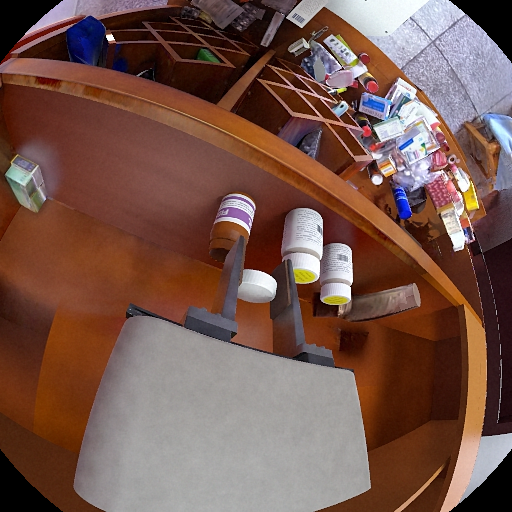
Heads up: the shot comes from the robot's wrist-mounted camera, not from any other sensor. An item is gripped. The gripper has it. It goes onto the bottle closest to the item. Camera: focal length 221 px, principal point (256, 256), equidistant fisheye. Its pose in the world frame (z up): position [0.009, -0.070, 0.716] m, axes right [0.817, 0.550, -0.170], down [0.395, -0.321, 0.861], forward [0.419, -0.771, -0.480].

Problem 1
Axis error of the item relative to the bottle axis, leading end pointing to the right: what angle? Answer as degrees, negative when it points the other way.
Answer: +1
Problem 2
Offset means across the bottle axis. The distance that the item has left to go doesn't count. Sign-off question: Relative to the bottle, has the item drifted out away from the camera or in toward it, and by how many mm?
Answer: In toward the camera, 18.1 mm
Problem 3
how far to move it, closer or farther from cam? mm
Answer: farther, 18.1 mm
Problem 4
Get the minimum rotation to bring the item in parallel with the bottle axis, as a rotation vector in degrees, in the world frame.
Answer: [5, 4, 0]
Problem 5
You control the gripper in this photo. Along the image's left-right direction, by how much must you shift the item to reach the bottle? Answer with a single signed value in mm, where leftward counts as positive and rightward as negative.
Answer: +30.1 mm
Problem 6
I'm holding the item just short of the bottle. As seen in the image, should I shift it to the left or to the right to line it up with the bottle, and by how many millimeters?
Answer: To the left, 30.1 mm
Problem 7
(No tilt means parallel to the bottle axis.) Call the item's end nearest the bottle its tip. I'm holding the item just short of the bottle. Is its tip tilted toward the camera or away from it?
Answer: Away from the camera.
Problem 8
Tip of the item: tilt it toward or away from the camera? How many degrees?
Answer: Toward, 6°
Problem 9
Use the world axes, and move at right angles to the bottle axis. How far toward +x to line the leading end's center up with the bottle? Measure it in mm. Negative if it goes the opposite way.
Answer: -20.1
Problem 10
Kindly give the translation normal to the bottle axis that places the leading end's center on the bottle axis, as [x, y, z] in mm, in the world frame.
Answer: [-20.1, -28.9, 0.0]
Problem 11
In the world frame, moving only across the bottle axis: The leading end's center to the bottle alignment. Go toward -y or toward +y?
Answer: -y
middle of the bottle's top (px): (223, 256)
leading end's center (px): (254, 281)
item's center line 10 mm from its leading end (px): (251, 292)
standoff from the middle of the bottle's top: 25.1 mm
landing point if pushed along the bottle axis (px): (259, 254)
